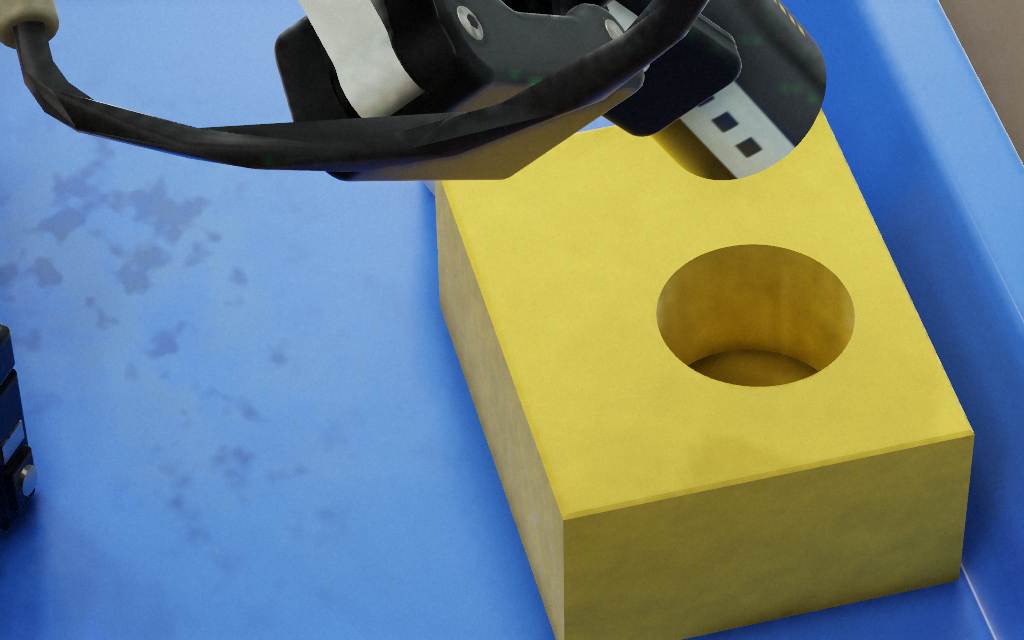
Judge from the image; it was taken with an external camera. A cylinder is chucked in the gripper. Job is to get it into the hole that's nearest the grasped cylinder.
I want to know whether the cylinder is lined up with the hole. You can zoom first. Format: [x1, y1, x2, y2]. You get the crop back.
[514, 0, 1024, 510]
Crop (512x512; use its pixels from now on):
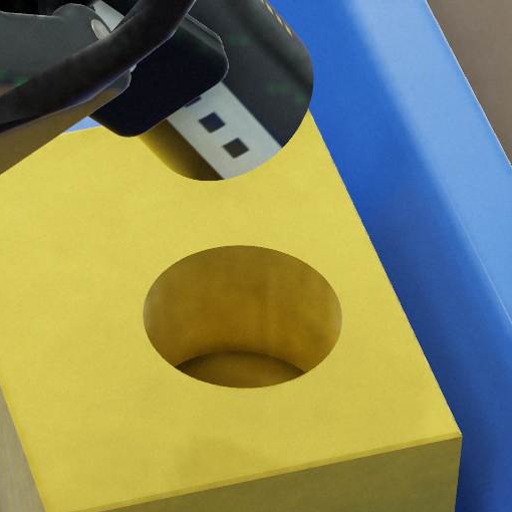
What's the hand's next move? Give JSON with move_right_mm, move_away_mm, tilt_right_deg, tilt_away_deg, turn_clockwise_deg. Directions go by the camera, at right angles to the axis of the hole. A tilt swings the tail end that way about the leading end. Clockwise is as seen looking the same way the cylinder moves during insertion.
{"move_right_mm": 3.3, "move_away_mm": -9.9, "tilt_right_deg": 26, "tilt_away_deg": 18, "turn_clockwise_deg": 0}
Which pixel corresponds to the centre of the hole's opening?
x=242, y=315
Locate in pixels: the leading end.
x=231, y=101
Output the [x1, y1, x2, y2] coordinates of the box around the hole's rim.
[142, 245, 342, 388]
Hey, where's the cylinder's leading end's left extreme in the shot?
x=148, y=118
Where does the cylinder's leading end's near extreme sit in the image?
x=239, y=179
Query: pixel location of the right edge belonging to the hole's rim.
x=342, y=319
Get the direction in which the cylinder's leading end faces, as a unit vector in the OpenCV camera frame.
[0.47, 0.42, 0.78]
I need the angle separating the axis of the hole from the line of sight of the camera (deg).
44
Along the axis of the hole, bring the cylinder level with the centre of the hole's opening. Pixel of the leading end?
x=225, y=273
